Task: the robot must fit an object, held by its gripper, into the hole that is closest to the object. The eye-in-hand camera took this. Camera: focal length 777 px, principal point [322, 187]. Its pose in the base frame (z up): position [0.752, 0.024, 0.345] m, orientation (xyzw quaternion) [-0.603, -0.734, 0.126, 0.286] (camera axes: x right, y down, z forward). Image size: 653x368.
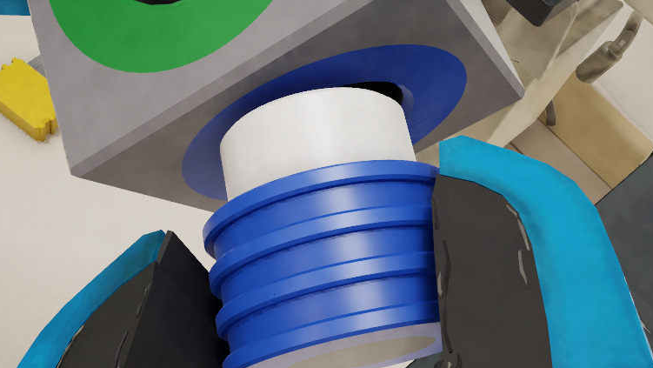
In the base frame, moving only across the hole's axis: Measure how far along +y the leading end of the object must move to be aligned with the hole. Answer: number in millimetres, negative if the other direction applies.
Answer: +8.0
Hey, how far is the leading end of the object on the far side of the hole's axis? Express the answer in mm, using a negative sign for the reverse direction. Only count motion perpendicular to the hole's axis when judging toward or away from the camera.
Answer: -16.9
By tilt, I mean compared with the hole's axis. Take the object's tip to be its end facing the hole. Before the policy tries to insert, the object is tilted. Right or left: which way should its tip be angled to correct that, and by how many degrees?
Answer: Left, 8.0 degrees
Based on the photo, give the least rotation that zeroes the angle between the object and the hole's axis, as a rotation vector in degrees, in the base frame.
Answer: [2, -2, 7]
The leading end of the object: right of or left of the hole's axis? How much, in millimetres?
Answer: 2.5 mm left
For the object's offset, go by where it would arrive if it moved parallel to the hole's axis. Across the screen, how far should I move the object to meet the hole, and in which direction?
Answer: 2.5 mm to the right
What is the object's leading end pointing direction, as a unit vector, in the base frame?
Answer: [-0.92, -0.35, 0.16]
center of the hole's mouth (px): [326, 133]
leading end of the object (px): [311, 131]
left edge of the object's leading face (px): [222, 153]
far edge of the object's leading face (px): [324, 164]
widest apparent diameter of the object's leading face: 187 px
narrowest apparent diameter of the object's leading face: 78 px
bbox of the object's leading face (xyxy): [219, 84, 402, 169]
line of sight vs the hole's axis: 66.8°
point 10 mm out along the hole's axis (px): [344, 178]
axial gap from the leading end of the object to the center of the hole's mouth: 5.9 mm
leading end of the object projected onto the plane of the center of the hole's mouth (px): [300, 102]
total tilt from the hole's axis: 8.0°
